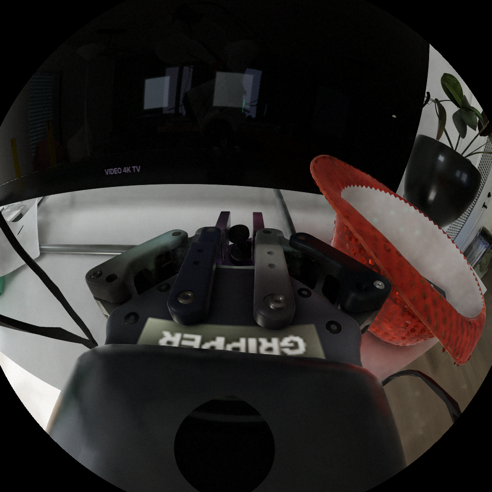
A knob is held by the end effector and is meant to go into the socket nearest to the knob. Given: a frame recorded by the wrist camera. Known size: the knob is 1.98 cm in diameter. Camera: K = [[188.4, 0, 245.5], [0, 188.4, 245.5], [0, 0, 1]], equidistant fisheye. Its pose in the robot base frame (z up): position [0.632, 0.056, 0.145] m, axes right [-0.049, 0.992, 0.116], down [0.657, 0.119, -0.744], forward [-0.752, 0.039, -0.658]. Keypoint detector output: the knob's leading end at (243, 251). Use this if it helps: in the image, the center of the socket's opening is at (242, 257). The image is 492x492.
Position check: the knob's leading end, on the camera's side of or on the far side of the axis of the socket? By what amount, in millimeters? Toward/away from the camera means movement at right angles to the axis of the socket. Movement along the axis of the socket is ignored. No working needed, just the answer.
Far side, 2 mm
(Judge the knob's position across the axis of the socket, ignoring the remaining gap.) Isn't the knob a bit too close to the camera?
No
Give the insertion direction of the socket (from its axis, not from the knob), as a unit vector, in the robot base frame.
[0.00, 0.00, -1.00]
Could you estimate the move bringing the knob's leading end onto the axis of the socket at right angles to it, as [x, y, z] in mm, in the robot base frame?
[1.7, -0.3, 0.0]
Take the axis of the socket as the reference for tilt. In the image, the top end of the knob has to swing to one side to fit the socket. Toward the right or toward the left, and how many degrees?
Toward the right, 16°
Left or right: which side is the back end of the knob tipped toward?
Left
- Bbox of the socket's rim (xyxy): [228, 248, 255, 267]
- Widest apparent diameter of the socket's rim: 27 px
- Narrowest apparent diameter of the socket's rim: 19 px
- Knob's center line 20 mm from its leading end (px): (238, 233)
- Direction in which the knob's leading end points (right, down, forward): [0.17, 0.69, 0.70]
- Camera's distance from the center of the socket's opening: 15.2 cm
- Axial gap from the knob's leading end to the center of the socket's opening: 5 mm
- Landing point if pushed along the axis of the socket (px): (242, 255)
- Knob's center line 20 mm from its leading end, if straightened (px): (246, 231)
